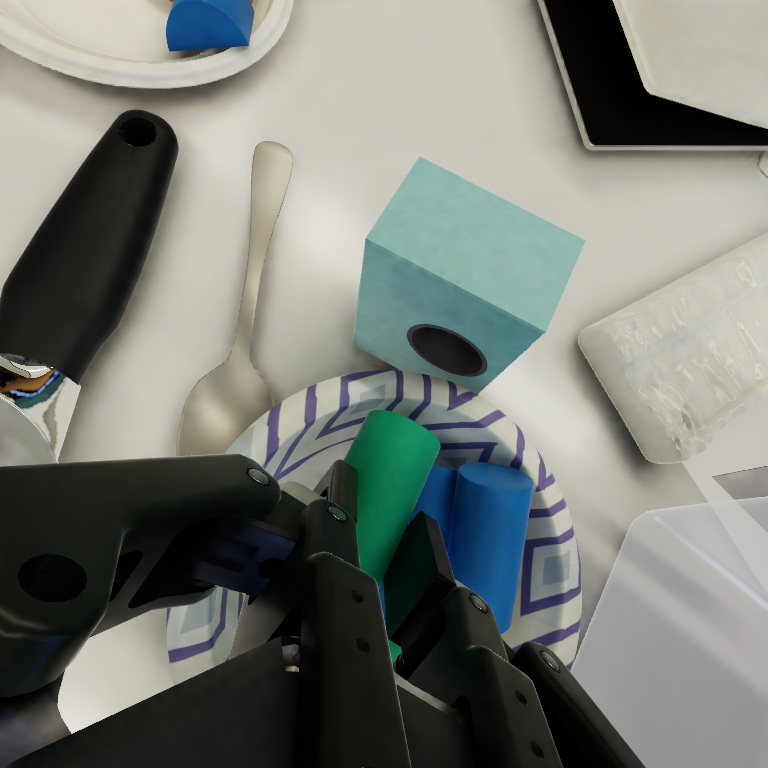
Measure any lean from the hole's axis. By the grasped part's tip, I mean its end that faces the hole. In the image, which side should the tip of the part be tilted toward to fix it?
Right
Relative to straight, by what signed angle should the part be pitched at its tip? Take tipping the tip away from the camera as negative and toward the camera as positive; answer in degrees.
+3°
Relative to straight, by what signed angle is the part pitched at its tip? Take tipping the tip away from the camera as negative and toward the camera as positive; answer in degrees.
-3°
